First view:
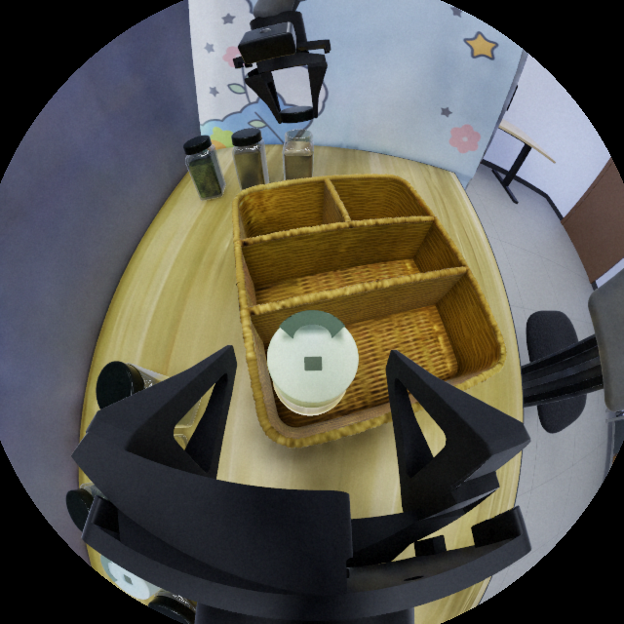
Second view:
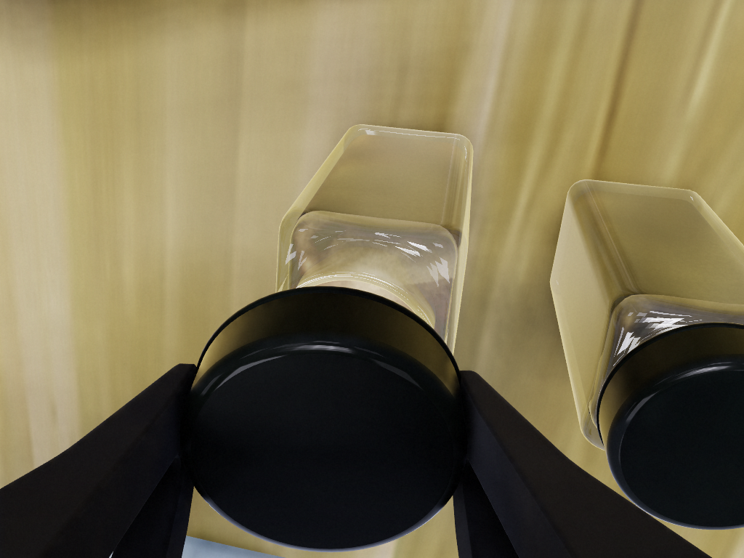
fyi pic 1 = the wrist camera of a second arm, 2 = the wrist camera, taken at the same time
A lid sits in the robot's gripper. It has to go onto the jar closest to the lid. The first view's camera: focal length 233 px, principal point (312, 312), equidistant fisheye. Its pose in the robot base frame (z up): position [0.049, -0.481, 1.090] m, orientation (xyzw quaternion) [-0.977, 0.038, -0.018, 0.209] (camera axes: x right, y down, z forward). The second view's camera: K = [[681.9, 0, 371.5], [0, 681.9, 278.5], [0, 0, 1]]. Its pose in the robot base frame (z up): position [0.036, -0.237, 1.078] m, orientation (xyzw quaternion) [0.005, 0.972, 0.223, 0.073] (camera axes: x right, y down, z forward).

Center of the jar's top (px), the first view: (298, 133)
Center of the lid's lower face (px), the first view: (297, 118)
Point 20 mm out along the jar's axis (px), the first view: (298, 120)
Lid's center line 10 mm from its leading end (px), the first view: (296, 111)
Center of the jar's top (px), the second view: (351, 353)
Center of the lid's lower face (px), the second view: (329, 400)
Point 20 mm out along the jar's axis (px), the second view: (332, 415)
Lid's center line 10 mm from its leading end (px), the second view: (324, 443)
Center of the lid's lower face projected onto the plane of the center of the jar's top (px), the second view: (354, 324)
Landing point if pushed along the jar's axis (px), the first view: (297, 135)
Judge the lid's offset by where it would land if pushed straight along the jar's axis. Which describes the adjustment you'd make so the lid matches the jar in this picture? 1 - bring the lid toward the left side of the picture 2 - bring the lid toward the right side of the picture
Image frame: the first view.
2
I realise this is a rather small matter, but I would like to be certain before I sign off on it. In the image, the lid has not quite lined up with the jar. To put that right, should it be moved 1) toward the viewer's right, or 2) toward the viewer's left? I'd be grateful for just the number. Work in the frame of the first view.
1
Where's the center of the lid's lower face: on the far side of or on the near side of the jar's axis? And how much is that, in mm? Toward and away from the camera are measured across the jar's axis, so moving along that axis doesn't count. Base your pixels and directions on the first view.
6.7 mm to the near side
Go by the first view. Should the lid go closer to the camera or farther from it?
Farther
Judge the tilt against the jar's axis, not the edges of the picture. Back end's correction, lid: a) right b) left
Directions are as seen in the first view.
a
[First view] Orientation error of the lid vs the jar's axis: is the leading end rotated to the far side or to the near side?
Near side
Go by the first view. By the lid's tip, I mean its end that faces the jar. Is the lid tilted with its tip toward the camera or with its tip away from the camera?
It's tilted 4° with its tip toward the camera.
